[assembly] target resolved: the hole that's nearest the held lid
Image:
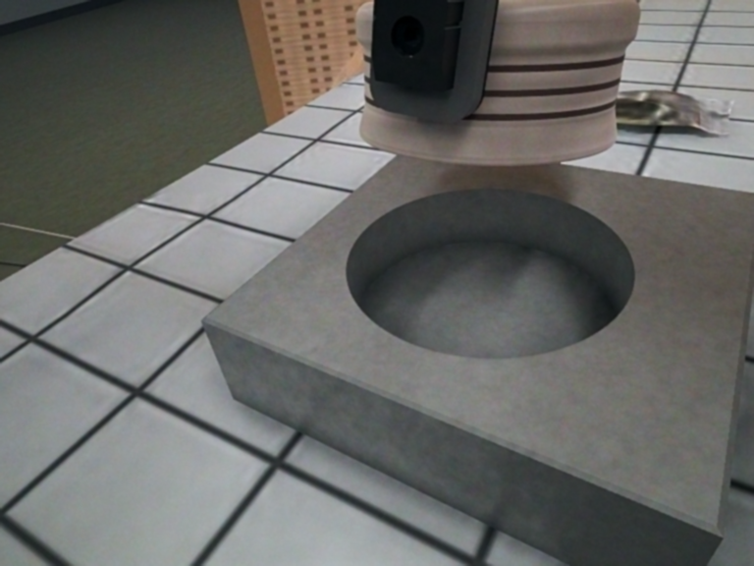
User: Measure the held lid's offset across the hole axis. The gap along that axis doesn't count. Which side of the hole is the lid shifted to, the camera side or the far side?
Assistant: The far side, 30.6 mm.

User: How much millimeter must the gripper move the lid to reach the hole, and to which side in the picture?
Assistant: 0.9 mm to the right

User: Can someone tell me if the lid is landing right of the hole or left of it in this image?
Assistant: It's landing left of it.

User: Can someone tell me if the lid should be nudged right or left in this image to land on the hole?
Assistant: It should be nudged right.

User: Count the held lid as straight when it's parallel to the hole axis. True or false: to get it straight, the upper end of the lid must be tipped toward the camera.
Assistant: True

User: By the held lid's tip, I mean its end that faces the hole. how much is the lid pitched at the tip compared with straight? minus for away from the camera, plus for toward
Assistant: +11°

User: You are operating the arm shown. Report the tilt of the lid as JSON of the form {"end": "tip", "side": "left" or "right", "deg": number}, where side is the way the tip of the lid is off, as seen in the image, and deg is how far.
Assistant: {"end": "tip", "side": "left", "deg": 3}

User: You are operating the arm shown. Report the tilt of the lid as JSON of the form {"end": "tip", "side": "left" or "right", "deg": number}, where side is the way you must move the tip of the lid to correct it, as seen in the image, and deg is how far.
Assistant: {"end": "tip", "side": "right", "deg": 3}

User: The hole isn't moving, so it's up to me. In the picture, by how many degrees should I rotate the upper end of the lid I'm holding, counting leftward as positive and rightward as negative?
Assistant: 3°
